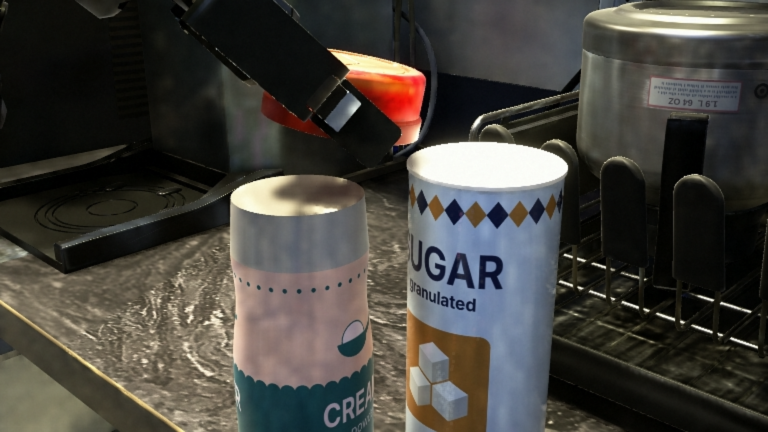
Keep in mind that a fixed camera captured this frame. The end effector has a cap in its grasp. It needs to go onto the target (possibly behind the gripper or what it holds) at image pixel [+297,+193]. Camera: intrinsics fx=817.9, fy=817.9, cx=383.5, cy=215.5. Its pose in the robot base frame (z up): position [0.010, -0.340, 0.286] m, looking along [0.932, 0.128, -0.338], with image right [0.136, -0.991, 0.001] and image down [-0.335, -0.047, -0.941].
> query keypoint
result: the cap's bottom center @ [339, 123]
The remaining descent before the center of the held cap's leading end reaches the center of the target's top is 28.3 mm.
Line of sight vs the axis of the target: 71.9°
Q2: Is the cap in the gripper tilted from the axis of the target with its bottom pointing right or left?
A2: Left
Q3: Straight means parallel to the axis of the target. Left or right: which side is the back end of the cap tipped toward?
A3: Right
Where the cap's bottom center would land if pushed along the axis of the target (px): [340, 180]
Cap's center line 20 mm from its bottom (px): [346, 82]
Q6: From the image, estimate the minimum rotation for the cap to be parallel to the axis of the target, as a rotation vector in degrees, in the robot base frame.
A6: [-10, -4, 0]
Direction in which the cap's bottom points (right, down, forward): [-0.18, 0.94, 0.29]
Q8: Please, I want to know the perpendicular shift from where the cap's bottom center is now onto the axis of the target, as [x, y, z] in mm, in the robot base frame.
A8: [-21.5, 16.1, 0.0]
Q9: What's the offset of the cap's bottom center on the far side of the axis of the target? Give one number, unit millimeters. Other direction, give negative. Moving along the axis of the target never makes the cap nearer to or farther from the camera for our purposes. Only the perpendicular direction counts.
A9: +17.5
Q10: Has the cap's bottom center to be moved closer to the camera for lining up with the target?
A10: Yes
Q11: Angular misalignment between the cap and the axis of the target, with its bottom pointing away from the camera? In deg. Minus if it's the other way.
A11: -1.9
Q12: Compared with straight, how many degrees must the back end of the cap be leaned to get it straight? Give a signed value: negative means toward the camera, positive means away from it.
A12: -1.9°
